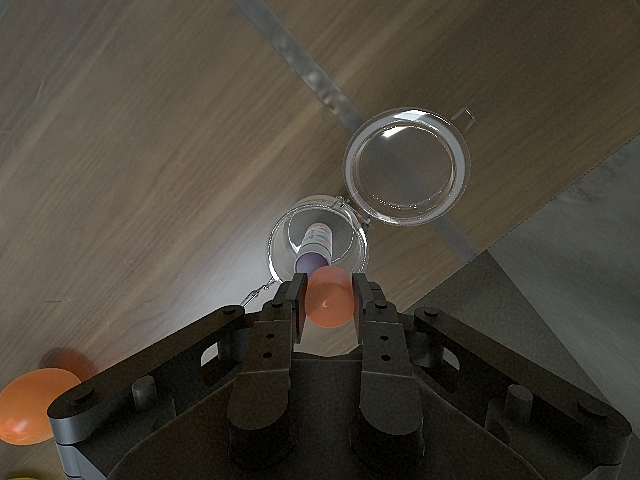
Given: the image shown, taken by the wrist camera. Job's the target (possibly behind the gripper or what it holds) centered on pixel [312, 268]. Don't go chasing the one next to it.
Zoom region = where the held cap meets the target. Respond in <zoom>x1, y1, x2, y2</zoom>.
<zoom>260, 220, 390, 350</zoom>
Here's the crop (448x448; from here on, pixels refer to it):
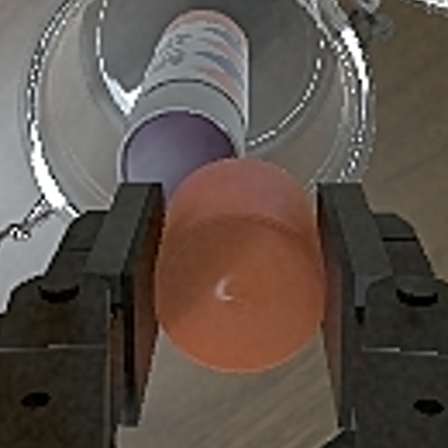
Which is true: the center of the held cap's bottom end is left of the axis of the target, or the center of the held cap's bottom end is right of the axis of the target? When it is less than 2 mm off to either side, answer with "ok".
Right
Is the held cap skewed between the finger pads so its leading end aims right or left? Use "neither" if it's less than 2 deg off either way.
neither
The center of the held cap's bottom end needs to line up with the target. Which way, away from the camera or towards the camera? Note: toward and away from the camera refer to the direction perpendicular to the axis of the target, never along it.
Towards
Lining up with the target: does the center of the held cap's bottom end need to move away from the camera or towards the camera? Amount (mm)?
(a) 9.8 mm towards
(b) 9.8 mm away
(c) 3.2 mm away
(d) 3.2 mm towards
d
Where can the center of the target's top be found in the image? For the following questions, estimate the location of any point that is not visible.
[179, 167]
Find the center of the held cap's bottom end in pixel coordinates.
[241, 229]
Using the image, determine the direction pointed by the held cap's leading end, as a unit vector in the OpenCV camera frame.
[0.05, -0.25, 0.97]
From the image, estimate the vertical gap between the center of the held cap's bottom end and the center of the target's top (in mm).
18.8 mm
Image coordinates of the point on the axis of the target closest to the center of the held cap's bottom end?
[171, 204]
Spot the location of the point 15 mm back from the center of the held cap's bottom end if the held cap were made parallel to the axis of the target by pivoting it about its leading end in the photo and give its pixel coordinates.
[240, 268]
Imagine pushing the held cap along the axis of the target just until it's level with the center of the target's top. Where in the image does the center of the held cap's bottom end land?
[242, 190]
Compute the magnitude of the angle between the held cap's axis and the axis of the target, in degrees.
0 deg
